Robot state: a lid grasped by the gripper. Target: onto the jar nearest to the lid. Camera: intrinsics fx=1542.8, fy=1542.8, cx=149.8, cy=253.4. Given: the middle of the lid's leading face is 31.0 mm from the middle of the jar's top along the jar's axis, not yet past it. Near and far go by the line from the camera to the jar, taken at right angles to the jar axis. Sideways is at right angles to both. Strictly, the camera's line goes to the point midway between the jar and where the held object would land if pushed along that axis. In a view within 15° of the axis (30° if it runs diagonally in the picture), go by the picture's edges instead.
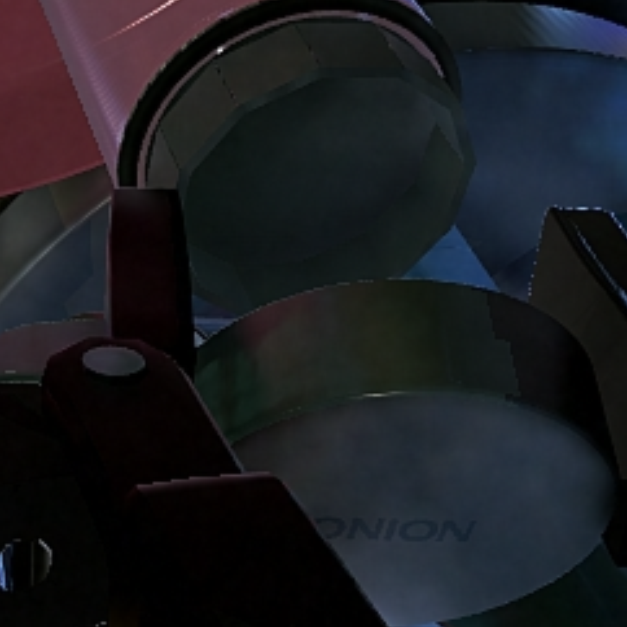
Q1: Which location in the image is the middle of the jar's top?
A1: [322, 200]
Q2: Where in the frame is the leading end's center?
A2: [374, 415]
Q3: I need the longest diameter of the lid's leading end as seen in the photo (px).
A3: 437
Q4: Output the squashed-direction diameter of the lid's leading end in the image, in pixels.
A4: 248
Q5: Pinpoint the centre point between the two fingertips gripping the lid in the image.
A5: [342, 278]
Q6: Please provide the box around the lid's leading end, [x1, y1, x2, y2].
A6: [158, 276, 595, 528]
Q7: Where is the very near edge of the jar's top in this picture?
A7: [265, 89]
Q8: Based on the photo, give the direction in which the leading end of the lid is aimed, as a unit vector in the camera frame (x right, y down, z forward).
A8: [-0.02, -0.76, 0.65]
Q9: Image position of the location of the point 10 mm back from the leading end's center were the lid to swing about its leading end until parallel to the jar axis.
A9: [413, 491]
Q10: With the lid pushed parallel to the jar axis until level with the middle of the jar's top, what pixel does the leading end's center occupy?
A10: [274, 221]
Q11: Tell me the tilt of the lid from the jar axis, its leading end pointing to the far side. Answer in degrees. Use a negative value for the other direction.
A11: -1
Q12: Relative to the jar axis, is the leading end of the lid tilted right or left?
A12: Right
